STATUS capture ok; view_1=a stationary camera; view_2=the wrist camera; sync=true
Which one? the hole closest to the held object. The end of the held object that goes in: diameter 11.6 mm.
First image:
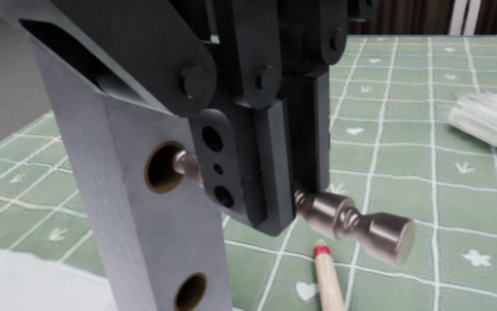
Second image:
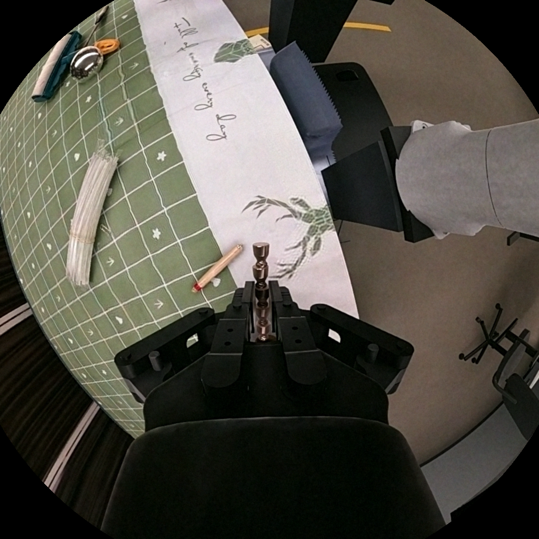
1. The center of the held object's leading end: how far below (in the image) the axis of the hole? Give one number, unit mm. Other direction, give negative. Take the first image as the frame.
-4.1
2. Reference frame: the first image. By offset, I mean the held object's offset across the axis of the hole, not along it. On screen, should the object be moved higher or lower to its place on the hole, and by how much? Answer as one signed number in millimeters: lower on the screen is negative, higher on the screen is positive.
-4.1 mm
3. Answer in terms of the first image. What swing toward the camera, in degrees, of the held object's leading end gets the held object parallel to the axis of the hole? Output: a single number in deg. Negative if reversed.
3
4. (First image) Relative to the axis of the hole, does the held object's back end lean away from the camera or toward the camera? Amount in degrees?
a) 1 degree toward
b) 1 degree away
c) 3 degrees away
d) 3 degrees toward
d
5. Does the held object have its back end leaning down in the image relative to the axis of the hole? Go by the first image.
no
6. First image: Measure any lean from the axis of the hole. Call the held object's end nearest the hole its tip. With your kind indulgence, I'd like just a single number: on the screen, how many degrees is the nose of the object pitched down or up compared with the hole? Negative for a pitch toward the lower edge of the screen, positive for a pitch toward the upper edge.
-2°
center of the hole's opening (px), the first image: [167, 167]
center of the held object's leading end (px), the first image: [180, 160]
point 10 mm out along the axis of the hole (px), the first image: [186, 175]
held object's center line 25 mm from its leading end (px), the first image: [232, 179]
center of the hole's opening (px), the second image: [266, 340]
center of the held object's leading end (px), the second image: [263, 338]
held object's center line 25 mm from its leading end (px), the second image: [262, 313]
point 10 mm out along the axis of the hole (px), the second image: [266, 331]
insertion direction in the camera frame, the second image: [0.03, 0.96, 0.29]
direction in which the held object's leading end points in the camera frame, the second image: [0.02, 0.94, 0.34]
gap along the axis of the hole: 5.5 mm
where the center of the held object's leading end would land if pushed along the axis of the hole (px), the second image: [263, 343]
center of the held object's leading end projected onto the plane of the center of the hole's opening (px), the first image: [170, 156]
